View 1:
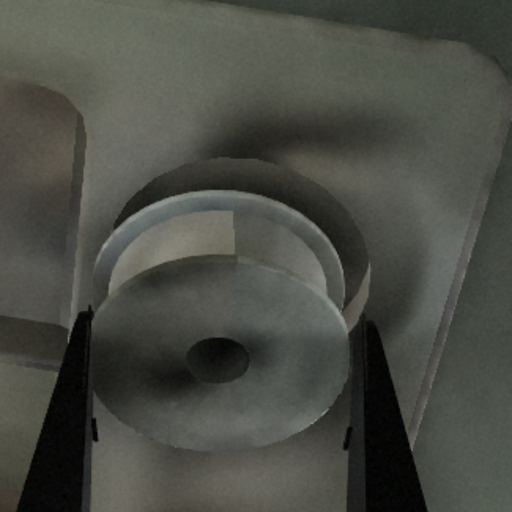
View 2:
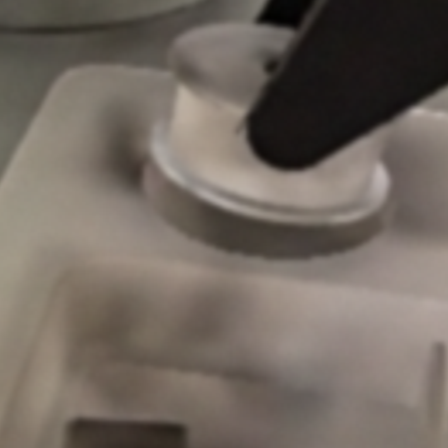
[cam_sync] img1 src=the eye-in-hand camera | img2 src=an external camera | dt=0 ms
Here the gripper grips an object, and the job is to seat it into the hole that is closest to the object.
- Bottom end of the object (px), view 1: [217, 290]
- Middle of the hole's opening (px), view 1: [236, 274]
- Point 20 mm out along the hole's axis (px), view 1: [218, 394]
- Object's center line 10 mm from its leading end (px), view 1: [217, 357]
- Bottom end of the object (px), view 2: [269, 163]
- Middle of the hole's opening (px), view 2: [269, 184]
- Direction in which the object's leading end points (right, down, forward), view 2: [-0.27, 0.78, 0.57]
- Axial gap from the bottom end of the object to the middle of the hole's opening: 4 mm
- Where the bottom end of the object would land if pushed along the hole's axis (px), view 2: [265, 192]
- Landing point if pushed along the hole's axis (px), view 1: [220, 270]

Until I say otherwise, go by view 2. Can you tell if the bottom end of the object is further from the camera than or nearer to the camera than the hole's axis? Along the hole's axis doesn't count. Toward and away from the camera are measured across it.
Nearer

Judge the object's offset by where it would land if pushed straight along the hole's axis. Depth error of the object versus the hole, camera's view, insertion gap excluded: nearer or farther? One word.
nearer

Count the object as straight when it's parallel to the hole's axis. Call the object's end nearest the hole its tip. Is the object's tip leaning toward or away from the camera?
It's leaning toward the camera.

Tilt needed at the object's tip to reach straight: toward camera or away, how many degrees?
Away, 6°

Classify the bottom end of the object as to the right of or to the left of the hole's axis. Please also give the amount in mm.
0 mm

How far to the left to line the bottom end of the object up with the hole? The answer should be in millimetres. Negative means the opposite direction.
0

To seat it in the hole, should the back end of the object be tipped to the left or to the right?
left

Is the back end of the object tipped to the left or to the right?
right

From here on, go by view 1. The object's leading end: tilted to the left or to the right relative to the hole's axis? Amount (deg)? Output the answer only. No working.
Left, 6 deg

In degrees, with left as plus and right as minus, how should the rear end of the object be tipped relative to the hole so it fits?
+6°
